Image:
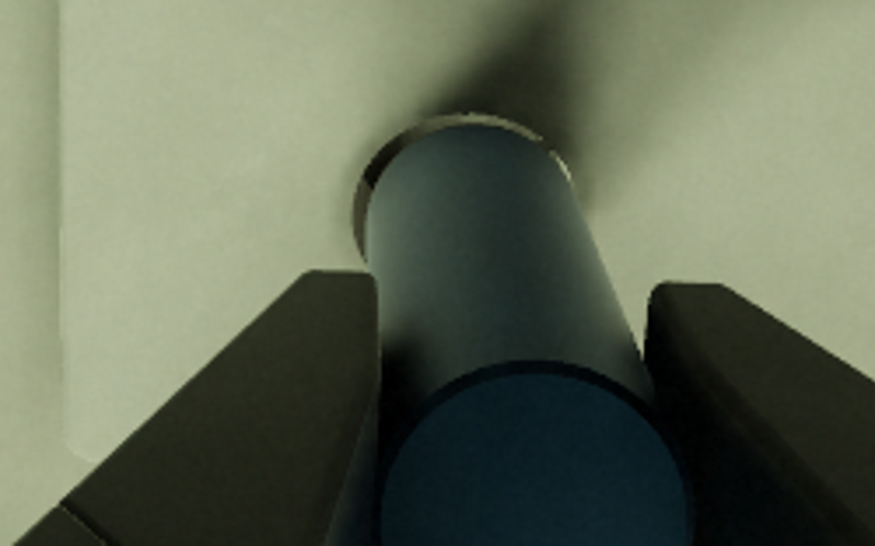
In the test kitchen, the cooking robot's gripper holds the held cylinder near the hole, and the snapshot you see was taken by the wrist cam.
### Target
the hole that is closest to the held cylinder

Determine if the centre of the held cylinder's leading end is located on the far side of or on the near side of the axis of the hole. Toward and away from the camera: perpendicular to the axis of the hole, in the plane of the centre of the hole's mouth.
near side

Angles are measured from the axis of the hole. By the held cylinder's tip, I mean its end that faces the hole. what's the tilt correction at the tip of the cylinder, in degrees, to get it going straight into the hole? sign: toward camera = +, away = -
+14°
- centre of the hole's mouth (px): (464, 215)
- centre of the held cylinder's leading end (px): (472, 226)
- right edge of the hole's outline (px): (575, 199)
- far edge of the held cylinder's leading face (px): (488, 329)
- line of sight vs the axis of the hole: 31°
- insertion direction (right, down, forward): [-0.02, -0.33, 0.94]
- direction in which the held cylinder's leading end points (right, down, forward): [0.00, -0.09, 1.00]
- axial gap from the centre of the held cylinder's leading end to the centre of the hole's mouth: 5 mm
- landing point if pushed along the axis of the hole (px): (467, 192)
